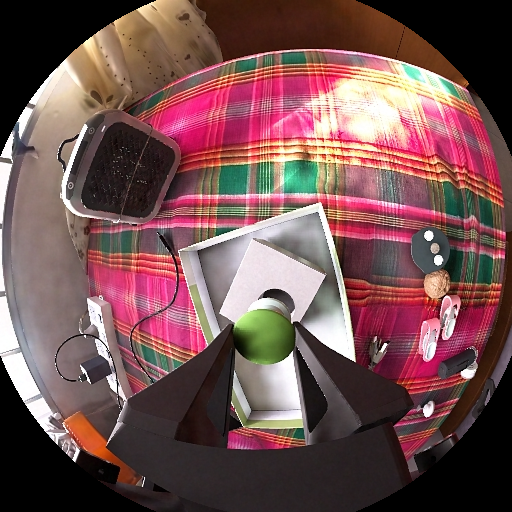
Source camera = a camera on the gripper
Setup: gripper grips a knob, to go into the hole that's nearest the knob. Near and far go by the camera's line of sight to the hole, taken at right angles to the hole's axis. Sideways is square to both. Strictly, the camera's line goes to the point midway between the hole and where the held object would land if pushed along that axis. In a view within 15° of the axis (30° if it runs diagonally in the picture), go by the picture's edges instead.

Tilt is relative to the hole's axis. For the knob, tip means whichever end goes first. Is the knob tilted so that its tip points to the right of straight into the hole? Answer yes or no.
no

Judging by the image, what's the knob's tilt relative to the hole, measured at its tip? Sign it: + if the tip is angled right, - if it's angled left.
-7°

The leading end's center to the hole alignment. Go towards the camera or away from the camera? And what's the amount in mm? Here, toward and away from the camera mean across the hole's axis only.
away, 2.4 mm

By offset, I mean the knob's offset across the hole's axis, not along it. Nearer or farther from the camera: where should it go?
farther

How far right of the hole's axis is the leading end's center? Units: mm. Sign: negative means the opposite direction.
0.1

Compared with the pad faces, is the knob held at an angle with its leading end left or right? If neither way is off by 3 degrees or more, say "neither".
right

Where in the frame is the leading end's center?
(268, 318)

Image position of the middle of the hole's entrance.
(275, 307)

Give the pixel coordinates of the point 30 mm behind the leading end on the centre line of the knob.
(263, 339)

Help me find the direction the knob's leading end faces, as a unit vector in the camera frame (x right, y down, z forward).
[0.15, -0.07, 0.99]

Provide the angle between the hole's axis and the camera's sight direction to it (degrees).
21 degrees

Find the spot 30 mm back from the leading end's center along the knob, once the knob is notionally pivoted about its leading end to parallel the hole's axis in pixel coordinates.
(256, 337)

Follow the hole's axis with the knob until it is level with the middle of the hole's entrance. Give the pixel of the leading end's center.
(276, 305)
